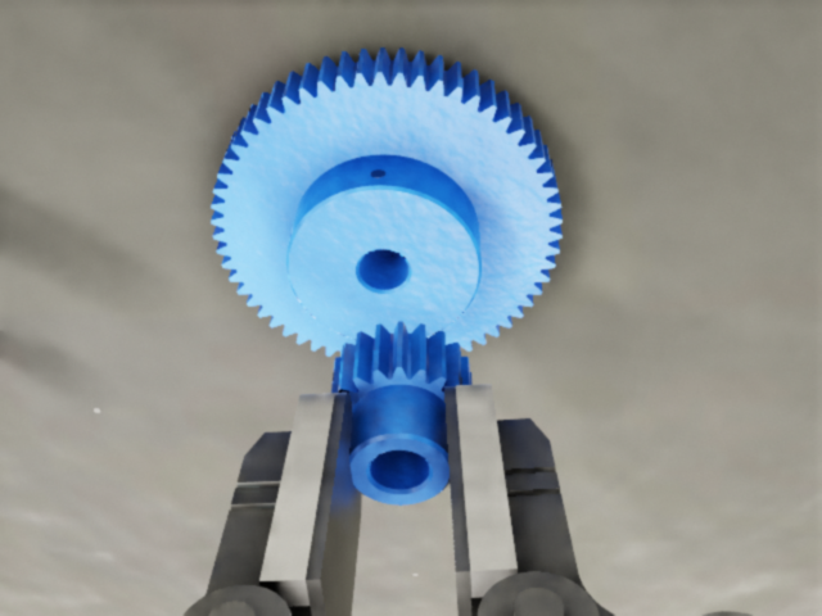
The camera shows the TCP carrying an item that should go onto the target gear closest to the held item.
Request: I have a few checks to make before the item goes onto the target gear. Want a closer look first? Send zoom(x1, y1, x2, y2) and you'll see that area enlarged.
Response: zoom(240, 40, 720, 520)
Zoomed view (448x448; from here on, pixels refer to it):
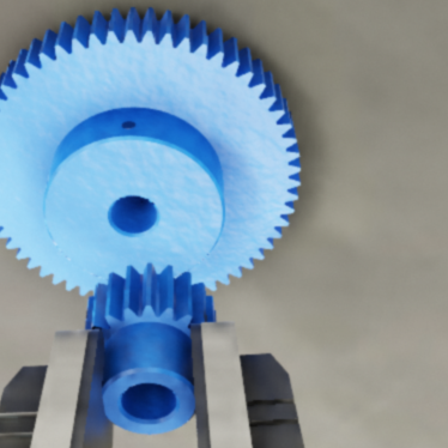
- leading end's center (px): (151, 312)
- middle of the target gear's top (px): (133, 216)
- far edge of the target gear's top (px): (130, 285)
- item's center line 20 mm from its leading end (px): (148, 403)
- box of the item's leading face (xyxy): [86, 262, 215, 357]
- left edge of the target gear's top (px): (41, 210)
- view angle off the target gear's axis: 36°
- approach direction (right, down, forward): [0.02, -0.62, 0.78]
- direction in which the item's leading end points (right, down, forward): [0.01, -0.63, 0.78]
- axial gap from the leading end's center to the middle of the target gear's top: 16.9 mm
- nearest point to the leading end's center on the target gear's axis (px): (128, 277)
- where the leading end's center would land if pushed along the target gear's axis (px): (154, 250)
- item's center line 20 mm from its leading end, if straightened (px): (146, 402)

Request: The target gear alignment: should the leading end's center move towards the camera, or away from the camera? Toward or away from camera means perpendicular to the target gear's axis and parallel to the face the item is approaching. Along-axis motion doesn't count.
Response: towards

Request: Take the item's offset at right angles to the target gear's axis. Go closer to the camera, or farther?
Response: Closer.
